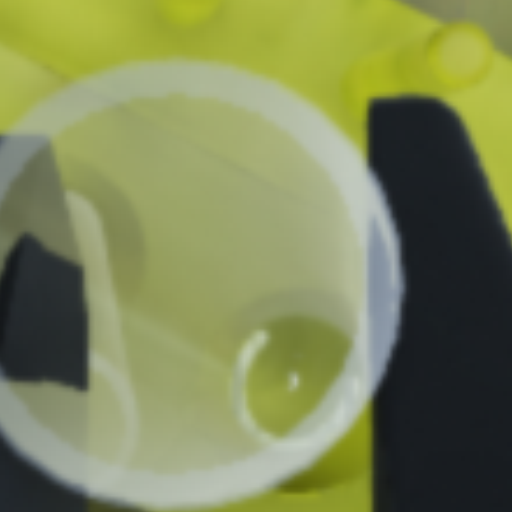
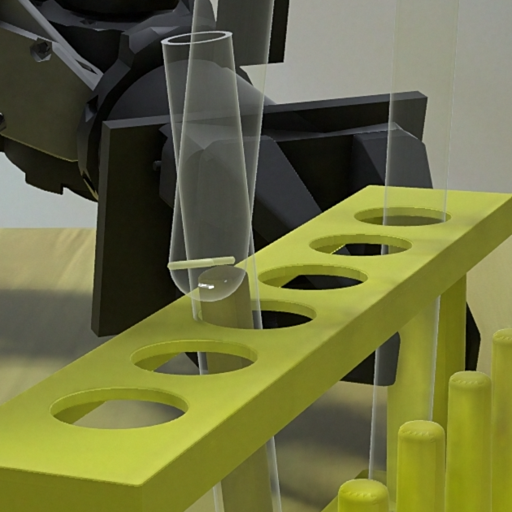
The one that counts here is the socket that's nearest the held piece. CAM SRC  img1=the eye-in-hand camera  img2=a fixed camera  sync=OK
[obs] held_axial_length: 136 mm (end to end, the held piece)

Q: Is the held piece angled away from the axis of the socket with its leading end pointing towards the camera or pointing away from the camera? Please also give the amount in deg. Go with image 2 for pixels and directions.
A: towards, 8.7 degrees
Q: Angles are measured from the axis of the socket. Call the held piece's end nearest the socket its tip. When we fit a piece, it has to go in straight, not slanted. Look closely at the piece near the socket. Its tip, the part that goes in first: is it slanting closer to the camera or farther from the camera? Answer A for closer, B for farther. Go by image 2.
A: A
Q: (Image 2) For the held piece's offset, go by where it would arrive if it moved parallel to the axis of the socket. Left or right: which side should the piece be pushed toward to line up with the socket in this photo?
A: left
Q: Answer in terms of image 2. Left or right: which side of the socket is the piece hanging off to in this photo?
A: right
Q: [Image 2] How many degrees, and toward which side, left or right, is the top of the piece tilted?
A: 6.0 degrees, right
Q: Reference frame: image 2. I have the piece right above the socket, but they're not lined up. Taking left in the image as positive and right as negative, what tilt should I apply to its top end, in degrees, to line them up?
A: 6.0°
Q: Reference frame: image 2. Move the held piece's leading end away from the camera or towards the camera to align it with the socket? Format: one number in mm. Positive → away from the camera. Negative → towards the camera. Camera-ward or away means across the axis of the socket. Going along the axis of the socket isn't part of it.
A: -1.8
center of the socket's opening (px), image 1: (302, 393)
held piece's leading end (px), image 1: (297, 383)
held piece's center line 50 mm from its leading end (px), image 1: (278, 368)
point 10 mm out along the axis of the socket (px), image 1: (313, 402)
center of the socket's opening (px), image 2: (194, 357)
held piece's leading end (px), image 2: (204, 301)
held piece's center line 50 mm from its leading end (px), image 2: (232, 22)
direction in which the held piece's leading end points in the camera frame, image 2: [-0.09, 0.99, 0.10]
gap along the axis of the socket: 10.0 mm
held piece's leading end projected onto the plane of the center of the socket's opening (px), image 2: (204, 354)
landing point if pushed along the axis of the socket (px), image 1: (287, 374)
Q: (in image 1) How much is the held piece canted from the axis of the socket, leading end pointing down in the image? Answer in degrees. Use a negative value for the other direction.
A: 6.7
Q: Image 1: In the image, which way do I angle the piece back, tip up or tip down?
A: Tip up
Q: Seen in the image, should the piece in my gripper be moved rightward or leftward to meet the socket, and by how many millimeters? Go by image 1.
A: Rightward, 1.7 mm
